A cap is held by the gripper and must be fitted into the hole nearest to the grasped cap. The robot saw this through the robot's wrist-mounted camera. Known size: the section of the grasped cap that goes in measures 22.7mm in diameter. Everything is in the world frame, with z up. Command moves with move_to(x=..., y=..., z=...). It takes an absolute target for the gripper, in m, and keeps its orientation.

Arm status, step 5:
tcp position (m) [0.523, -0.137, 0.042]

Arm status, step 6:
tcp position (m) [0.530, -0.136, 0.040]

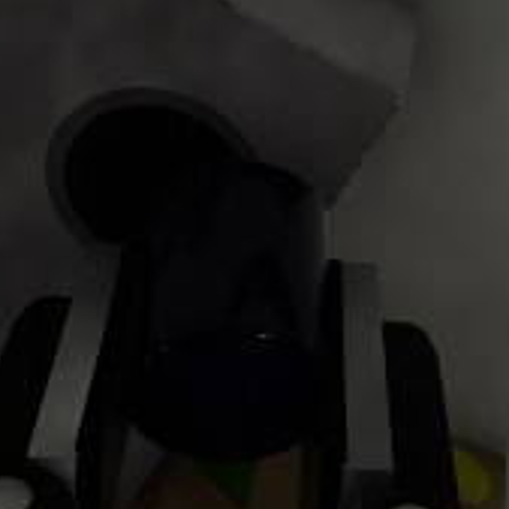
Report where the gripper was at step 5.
[0.523, -0.137, 0.042]

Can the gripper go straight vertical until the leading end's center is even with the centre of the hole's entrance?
move_to(x=0.530, y=-0.136, z=0.033)
